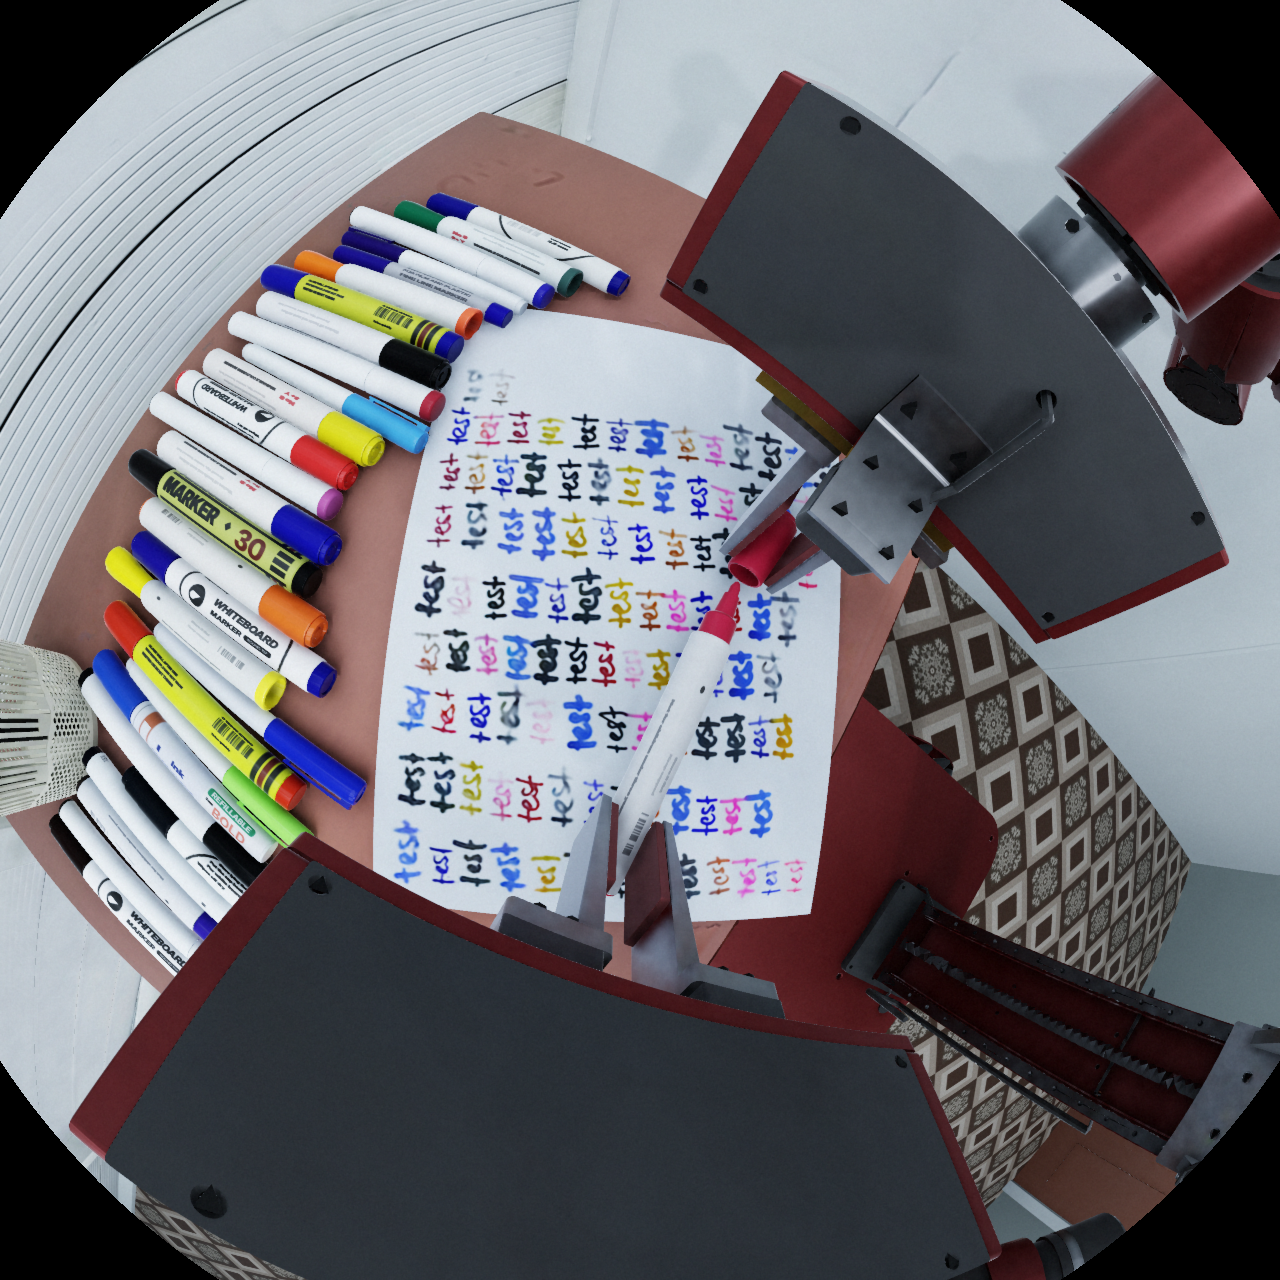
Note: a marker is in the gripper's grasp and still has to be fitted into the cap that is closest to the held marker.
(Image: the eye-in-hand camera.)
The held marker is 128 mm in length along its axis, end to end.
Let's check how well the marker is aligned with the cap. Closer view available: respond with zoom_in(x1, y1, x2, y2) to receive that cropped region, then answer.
zoom_in(670, 530, 800, 660)
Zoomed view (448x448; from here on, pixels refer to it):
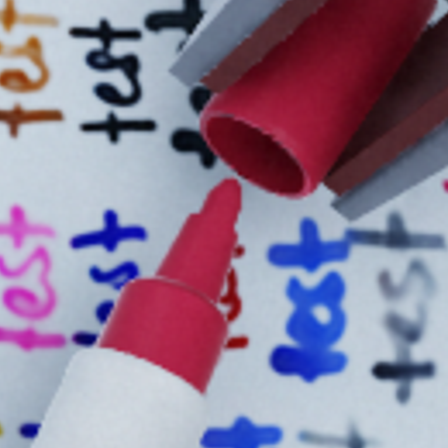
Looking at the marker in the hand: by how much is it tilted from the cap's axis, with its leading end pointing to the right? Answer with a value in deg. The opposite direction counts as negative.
-11
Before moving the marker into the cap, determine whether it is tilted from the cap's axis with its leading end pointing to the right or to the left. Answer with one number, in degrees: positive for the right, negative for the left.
-11
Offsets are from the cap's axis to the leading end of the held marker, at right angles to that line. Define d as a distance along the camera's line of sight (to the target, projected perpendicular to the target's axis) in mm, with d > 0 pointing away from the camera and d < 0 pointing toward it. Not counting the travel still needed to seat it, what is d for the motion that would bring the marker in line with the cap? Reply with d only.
5
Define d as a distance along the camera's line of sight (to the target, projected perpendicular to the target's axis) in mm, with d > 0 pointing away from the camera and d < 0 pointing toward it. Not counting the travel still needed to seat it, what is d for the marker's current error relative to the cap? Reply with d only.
-5
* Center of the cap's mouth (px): [255, 155]
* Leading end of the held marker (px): [235, 177]
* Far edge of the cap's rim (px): [241, 174]
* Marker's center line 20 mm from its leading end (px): [168, 328]
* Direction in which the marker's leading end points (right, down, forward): [0.43, -0.88, 0.22]
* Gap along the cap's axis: 6 mm
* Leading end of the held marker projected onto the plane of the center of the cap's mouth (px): [261, 139]
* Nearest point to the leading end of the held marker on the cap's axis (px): [229, 192]
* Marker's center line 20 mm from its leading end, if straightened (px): [139, 312]
